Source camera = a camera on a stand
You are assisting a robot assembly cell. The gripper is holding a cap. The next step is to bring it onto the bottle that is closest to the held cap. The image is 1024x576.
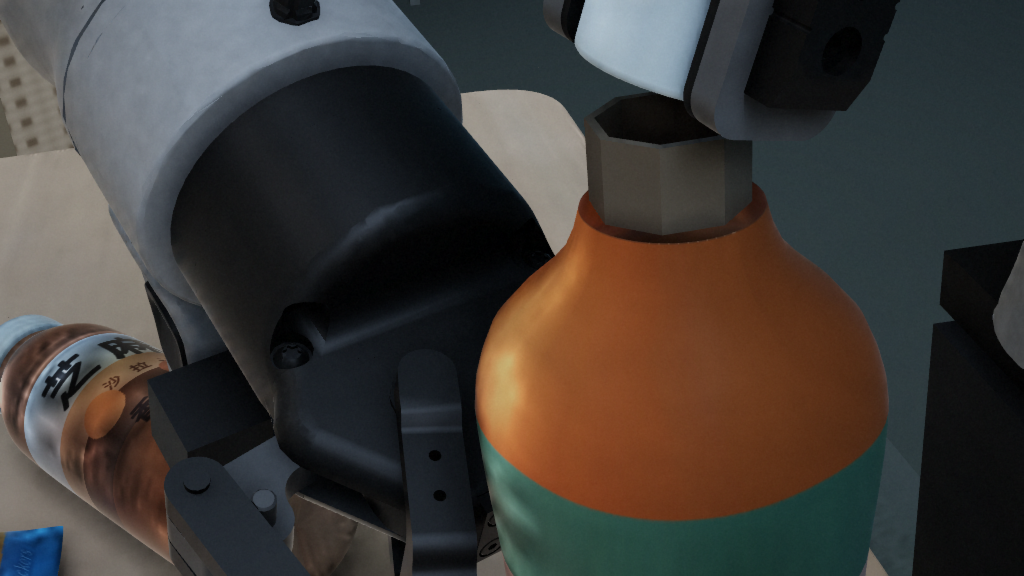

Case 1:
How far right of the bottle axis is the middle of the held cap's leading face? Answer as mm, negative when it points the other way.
+0.9

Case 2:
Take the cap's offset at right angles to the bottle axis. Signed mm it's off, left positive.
-0.9 mm
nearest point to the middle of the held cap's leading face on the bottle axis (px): (666, 72)
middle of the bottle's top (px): (667, 116)
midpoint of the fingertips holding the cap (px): (687, 36)
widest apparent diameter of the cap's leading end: 208 px
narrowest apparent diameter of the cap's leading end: 48 px
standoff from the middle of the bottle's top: 6.7 mm
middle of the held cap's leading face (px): (672, 73)
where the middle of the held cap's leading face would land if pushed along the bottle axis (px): (673, 117)

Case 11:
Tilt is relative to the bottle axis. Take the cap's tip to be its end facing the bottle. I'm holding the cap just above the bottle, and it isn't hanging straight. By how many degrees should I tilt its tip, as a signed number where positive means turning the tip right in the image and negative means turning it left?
18°
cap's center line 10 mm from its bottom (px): (693, 5)
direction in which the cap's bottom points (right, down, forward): [-0.25, 0.88, 0.41]
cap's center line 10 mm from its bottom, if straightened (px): (670, 4)

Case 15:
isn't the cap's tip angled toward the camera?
yes

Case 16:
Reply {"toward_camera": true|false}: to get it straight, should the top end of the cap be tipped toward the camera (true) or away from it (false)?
{"toward_camera": true}
